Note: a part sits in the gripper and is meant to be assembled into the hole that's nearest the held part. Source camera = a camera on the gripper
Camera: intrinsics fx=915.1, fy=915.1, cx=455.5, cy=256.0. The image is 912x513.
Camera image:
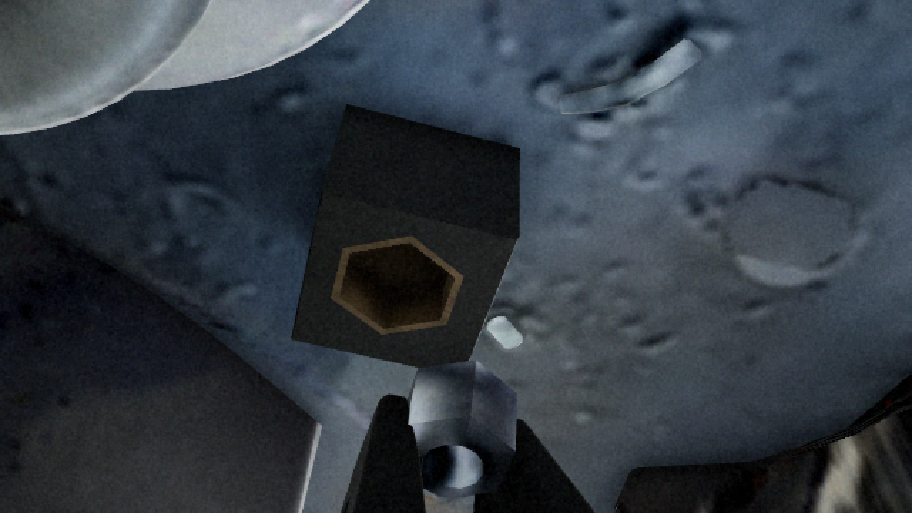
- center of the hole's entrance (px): (396,287)
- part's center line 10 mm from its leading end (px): (454,453)
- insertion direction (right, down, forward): [0.06, -0.64, 0.77]
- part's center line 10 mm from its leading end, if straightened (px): (456,457)
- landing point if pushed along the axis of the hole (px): (465,328)
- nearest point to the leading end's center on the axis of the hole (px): (384,360)

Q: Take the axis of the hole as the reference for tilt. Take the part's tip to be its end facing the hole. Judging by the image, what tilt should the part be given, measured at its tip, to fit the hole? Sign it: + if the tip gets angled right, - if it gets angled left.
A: -2°

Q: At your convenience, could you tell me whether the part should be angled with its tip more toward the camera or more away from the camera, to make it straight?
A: Toward

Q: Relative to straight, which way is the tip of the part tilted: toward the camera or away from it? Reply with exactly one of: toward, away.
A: away

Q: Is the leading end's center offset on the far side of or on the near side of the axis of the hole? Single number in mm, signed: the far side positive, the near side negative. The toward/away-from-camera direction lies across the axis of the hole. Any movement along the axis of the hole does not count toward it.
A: +7.0

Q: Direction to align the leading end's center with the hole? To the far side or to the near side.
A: near side
